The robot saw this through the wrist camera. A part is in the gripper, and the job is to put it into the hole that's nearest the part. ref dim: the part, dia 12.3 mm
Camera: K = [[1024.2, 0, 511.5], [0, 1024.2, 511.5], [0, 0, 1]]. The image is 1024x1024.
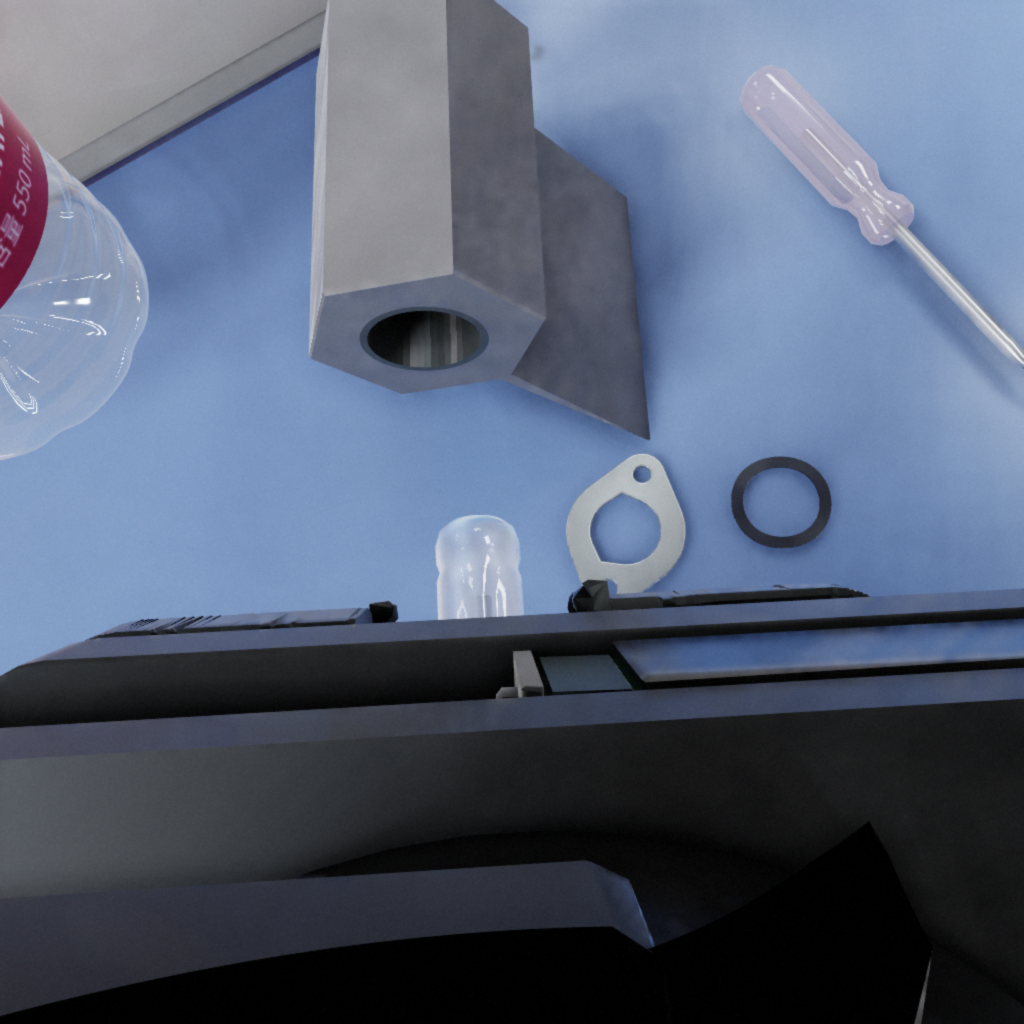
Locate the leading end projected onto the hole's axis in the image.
(427, 504)
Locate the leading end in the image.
(476, 519)
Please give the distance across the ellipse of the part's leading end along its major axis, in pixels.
67 px
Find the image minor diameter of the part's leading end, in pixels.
23 px
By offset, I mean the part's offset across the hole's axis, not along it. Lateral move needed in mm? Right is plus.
-7 mm
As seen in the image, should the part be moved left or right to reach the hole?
Left
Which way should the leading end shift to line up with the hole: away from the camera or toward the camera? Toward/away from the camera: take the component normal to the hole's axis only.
toward
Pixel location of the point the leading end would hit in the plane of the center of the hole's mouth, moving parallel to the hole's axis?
(471, 361)
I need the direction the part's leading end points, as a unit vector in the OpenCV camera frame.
[-0.06, -0.94, 0.34]
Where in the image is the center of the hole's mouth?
(424, 340)
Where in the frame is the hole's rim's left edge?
(367, 341)
